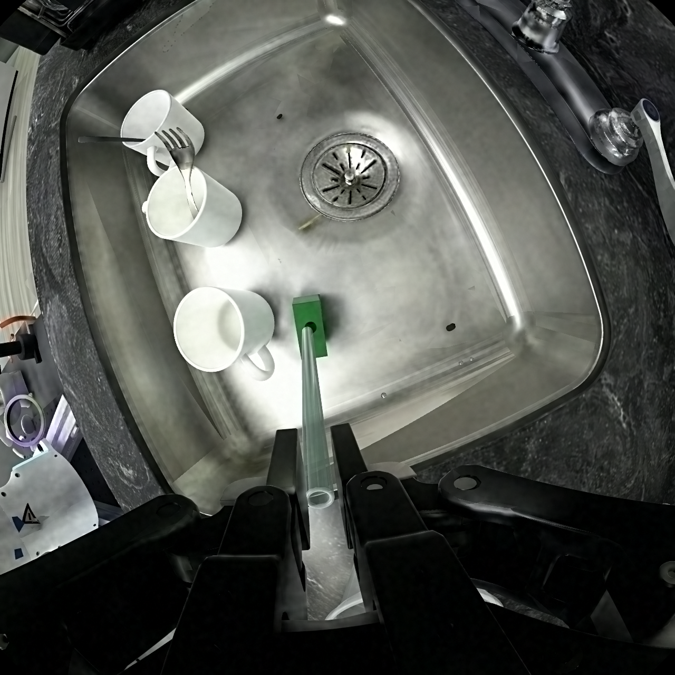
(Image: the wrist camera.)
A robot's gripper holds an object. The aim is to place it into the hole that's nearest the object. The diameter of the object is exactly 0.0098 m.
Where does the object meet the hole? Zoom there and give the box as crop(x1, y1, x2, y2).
crop(250, 280, 350, 380)
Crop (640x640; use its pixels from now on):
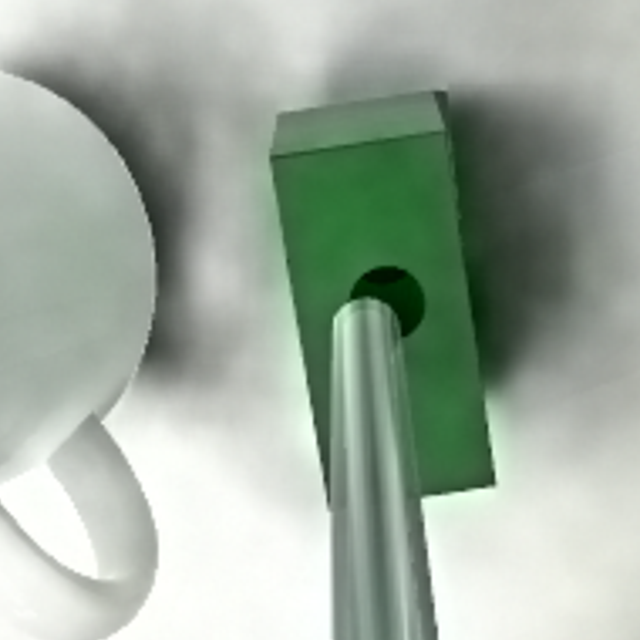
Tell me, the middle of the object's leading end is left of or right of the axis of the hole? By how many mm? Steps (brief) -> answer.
Leading end at (366, 331), hole at (387, 304)
Gap along the axis ≈ 3.8 mm
Pushed straight in, it lands at (365, 324)
Its miss has a component of 22.0 px left
Scale that way ≈ 6.85 px/mm
Offset = 22.0 / 6.85 = 3.2 mm
=> 3.2 mm left
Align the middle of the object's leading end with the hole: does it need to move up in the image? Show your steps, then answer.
Leading end at (366, 331), hole at (387, 304)
Gap along the axis ≈ 3.8 mm
Pushed straight in, it lands at (365, 324)
Its miss has a component of 19.7 px down in the image
Scale that way ≈ 6.65 px/mm
Offset = 19.7 / 6.65 = 3.0 mm
=> Yes
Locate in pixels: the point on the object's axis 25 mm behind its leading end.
(368, 379)
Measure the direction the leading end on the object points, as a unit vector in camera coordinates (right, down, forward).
[-0.11, -0.27, 0.96]
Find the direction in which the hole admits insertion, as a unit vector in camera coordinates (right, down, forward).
[-0.11, -0.27, 0.96]
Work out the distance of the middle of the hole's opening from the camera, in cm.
29.5 cm
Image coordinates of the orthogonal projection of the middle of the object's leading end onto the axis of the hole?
(387, 310)
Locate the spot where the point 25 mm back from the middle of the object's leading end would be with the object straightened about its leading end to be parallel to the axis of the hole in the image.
(368, 378)
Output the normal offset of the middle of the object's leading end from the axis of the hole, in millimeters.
4.4
